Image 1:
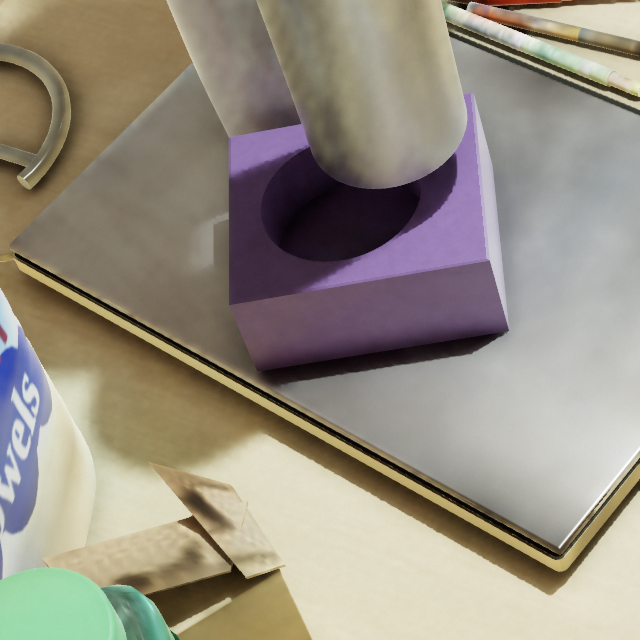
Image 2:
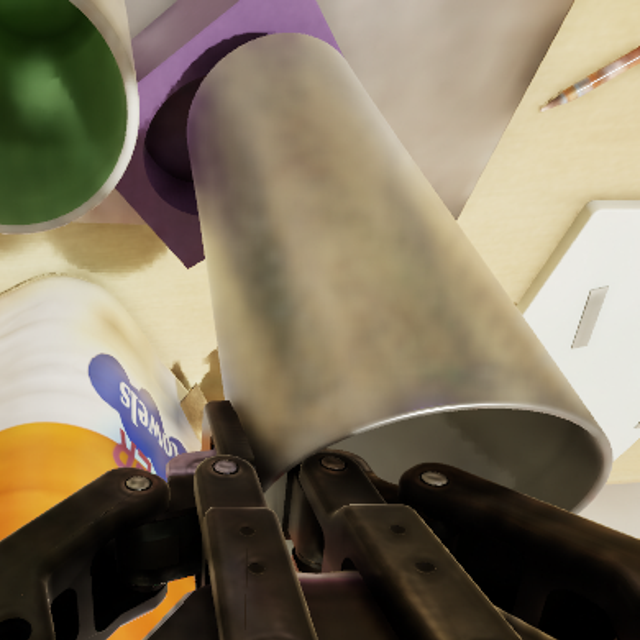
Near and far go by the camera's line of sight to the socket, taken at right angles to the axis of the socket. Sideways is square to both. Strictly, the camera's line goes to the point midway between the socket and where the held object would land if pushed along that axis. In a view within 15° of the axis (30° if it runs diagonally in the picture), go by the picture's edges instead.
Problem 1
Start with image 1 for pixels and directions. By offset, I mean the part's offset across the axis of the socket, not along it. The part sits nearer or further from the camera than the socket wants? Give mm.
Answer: Further, 6.2 mm.
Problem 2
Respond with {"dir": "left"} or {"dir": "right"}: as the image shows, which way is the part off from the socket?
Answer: {"dir": "right"}
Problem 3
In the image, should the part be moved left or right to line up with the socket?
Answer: Left
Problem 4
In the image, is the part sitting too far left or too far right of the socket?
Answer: Right
